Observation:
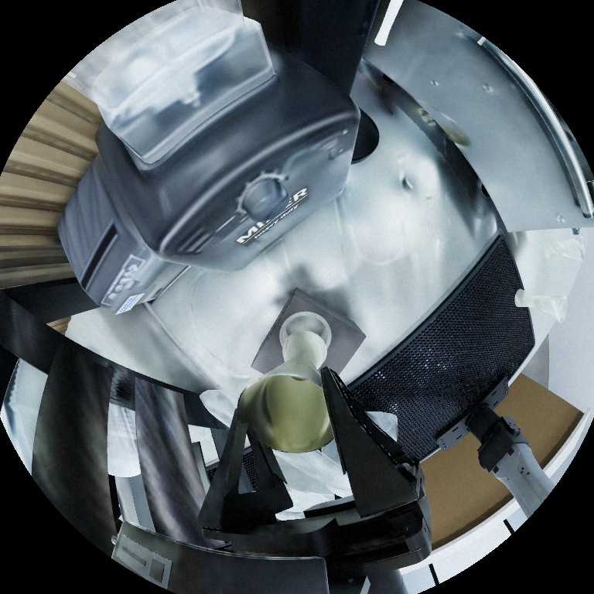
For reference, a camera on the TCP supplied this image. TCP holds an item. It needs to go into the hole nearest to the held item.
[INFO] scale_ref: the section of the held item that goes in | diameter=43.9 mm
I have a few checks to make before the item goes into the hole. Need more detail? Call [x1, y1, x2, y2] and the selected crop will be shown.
[190, 270, 380, 460]
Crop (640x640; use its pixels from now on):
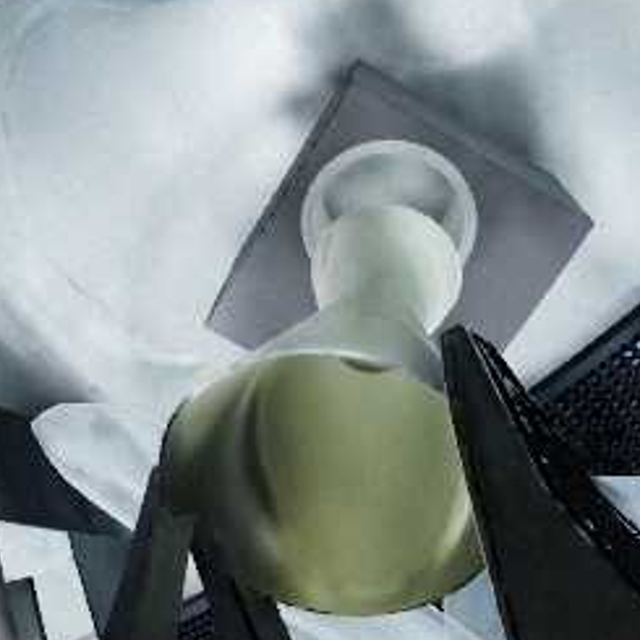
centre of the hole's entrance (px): (389, 225)
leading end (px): (385, 275)
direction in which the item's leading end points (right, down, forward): [0.13, -0.17, 0.98]
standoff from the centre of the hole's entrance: 23.2 mm
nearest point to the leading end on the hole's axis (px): (390, 252)
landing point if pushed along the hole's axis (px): (384, 246)
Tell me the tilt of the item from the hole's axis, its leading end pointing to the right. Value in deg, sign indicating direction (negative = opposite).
6
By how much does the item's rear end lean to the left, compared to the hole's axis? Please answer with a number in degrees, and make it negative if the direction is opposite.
6
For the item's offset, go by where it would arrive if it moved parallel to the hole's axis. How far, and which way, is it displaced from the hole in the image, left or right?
1.8 mm left
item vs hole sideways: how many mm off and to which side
1.8 mm, left
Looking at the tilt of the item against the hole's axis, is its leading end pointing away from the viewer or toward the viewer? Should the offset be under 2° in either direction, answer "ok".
ok
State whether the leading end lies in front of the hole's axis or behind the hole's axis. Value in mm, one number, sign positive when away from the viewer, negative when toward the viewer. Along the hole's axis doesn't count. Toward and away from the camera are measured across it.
7.3
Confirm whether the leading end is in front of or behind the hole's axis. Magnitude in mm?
behind, 7.3 mm
